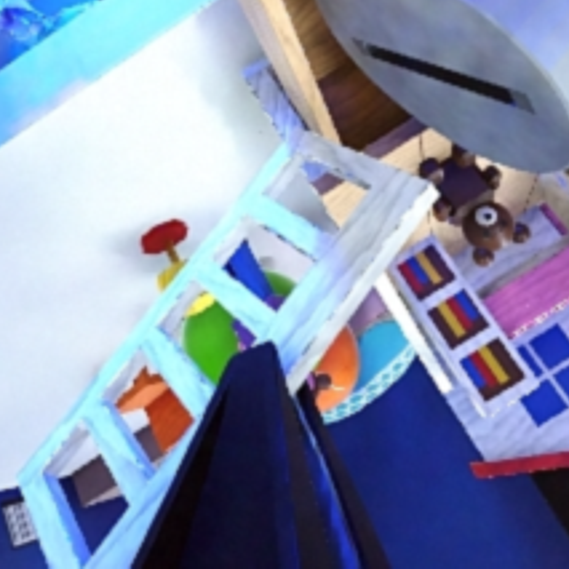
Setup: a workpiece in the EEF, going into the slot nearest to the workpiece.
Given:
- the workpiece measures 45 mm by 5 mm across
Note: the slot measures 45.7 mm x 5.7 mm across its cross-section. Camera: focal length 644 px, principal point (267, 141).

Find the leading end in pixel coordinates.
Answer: (360, 156)
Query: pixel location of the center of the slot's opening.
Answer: (431, 70)
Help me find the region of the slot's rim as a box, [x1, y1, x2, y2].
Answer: [362, 42, 516, 106]
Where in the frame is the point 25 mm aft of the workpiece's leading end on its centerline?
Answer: (292, 243)
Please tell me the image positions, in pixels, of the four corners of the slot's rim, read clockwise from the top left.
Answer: (362, 42), (507, 89), (516, 106), (372, 56)
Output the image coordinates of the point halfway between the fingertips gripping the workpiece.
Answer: (261, 355)
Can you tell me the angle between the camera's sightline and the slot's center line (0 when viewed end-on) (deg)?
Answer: 69°
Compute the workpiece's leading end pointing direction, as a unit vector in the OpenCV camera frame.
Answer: [0.62, -0.77, 0.18]
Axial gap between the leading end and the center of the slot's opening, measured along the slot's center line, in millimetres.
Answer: 26.2 mm
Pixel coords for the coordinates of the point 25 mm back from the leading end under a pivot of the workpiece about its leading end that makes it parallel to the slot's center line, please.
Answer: (288, 240)
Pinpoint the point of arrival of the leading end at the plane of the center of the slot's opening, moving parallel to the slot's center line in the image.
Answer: (432, 71)
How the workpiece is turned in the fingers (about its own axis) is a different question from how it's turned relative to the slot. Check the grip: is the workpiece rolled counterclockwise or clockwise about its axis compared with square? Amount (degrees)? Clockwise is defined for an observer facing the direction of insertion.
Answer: Counterclockwise, 2°
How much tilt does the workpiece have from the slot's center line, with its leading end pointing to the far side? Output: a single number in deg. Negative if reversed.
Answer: 3
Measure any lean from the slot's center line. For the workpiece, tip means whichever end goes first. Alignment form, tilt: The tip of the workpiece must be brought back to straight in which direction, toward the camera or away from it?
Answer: The tip must be brought back 3° toward the camera.
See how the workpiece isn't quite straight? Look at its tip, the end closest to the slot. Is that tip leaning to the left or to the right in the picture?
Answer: Left
